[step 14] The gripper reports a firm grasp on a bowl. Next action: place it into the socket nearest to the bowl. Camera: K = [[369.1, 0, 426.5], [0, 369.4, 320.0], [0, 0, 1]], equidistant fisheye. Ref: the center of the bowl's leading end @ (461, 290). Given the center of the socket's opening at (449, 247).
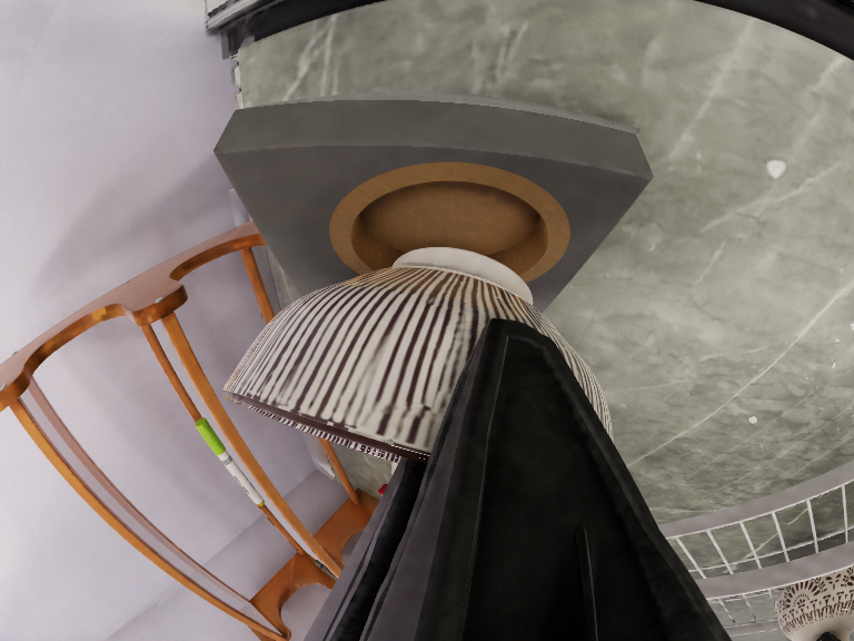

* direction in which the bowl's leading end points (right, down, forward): [0.27, -0.88, 0.39]

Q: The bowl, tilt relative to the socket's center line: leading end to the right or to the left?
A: right

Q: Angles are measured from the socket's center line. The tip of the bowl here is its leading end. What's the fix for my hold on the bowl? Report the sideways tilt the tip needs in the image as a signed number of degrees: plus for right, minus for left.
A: -13°

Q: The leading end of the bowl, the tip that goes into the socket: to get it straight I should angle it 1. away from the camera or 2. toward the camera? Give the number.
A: 2

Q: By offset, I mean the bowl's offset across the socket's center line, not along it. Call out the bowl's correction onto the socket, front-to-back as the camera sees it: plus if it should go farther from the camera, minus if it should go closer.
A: +7.0 mm

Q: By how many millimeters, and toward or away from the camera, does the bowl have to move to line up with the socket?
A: 7.0 mm away from the camera.
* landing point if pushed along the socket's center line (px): (460, 237)
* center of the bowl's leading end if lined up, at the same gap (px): (449, 298)

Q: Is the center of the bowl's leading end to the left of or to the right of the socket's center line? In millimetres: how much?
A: right, 4.2 mm
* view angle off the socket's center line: 58°
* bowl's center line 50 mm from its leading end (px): (421, 434)
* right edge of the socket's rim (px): (546, 249)
